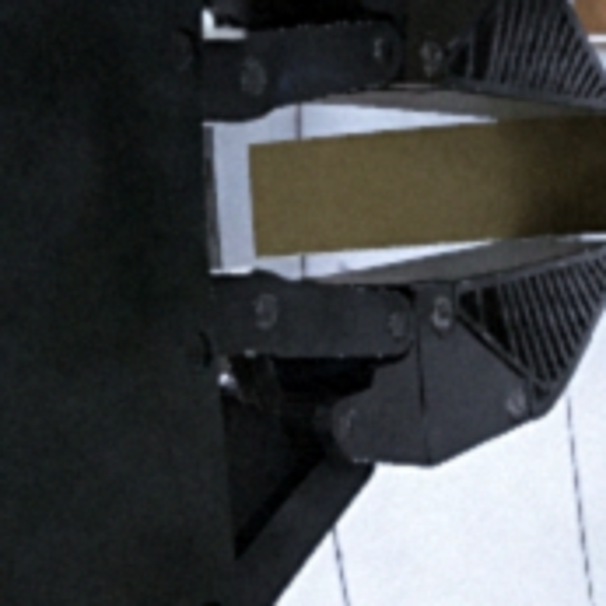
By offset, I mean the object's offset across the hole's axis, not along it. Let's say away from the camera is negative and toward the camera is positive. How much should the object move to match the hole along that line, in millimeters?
-6.0 mm
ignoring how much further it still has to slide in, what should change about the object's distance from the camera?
make it farther
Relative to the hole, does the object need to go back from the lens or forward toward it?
Back from the lens, 6.0 mm.
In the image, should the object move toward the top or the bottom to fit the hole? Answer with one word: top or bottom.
bottom
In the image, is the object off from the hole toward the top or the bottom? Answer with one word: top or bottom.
top
